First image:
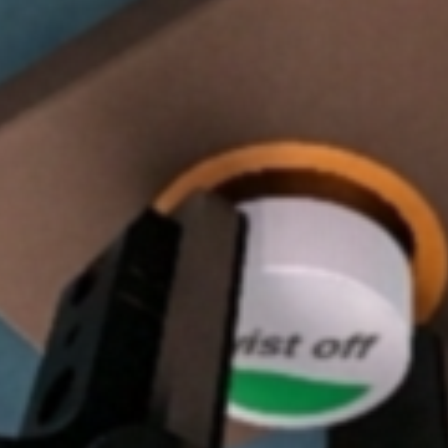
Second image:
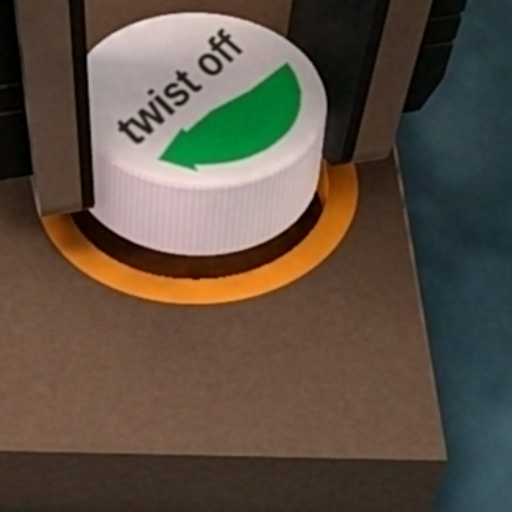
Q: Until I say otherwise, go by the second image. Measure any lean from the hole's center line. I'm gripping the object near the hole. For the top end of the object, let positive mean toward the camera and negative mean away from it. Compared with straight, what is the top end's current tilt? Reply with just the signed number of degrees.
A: 2
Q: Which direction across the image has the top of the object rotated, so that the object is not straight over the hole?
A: Right
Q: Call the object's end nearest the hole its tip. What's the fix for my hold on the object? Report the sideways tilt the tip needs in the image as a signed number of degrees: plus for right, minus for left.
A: 3°
